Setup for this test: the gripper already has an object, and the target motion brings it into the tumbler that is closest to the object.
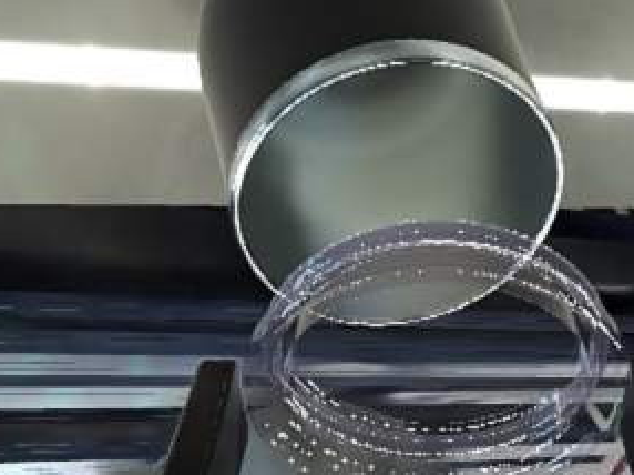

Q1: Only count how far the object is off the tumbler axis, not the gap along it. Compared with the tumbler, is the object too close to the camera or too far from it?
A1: Too far

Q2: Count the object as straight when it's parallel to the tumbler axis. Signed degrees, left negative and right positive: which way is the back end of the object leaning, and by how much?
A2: -12°

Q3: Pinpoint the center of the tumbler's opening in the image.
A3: x=405, y=210

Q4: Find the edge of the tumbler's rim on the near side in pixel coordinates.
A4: x=364, y=72

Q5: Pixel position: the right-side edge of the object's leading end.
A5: x=597, y=317

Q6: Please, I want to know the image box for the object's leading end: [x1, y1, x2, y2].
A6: [273, 218, 598, 431]

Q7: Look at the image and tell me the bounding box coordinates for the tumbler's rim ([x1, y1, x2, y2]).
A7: [239, 64, 556, 322]

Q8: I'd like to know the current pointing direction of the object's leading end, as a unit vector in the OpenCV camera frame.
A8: [-0.05, -0.74, 0.67]

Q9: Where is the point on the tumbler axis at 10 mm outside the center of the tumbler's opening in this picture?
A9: x=414, y=238

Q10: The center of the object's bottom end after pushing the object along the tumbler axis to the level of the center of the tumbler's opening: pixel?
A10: x=407, y=239

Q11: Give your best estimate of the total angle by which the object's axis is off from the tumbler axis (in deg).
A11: 12
